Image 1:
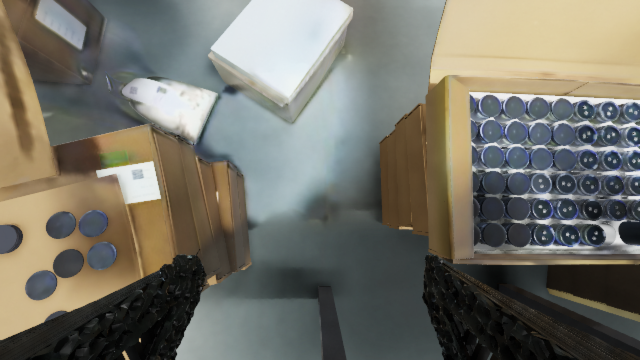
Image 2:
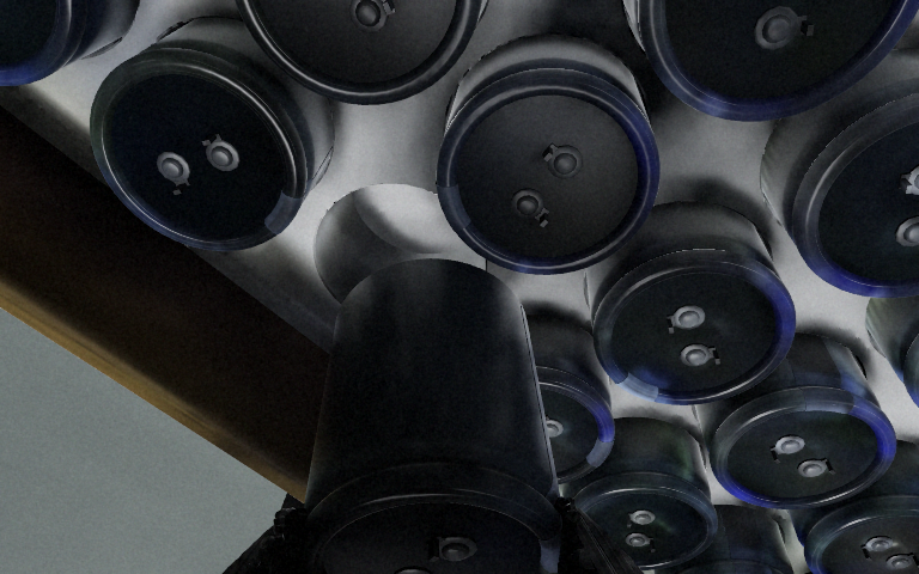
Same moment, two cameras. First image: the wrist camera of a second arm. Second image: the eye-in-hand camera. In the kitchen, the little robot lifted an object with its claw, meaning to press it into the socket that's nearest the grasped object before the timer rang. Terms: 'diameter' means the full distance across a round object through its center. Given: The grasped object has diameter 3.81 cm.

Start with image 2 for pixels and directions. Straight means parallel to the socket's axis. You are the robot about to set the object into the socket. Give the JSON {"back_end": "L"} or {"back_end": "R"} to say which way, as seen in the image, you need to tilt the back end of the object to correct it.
{"back_end": "L"}
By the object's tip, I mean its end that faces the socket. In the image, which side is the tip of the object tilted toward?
Left
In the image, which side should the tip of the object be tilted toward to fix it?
Right
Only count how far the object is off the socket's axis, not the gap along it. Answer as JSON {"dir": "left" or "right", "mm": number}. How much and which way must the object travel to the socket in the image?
{"dir": "left", "mm": 10.6}
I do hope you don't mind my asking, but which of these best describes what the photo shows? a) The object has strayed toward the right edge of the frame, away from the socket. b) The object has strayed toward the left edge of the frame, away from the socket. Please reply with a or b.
a
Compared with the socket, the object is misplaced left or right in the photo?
Right
